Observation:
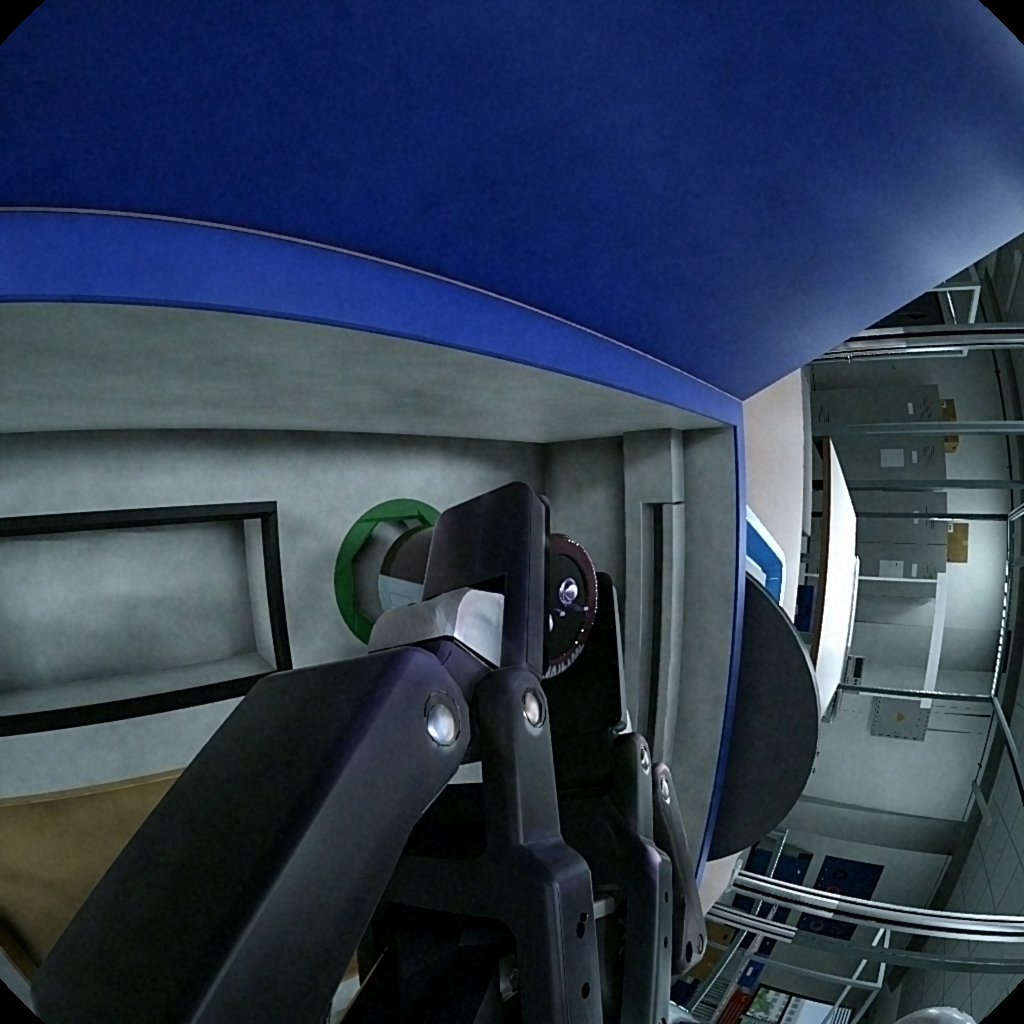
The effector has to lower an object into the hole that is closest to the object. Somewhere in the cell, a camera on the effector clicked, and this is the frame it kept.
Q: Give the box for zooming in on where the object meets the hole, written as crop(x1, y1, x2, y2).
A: crop(230, 380, 610, 760)
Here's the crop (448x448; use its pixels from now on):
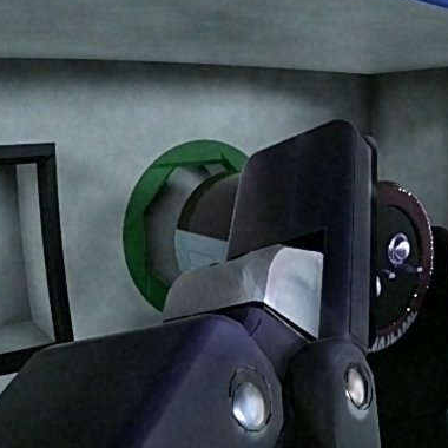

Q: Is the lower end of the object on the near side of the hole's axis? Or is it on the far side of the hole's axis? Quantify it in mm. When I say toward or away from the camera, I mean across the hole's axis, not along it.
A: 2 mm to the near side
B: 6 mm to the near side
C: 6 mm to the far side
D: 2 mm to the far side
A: D

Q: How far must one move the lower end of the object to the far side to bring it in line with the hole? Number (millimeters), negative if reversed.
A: -2
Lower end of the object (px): (228, 236)
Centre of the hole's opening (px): (205, 231)
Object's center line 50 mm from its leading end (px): (404, 272)
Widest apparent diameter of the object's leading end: 130 px
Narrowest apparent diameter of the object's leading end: 105 px
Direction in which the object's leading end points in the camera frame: [-0.72, -0.02, 0.70]
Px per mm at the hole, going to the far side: 3.5
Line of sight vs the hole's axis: 34°
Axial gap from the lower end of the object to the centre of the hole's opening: 7 mm
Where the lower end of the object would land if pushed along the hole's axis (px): (212, 232)
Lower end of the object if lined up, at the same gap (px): (222, 235)
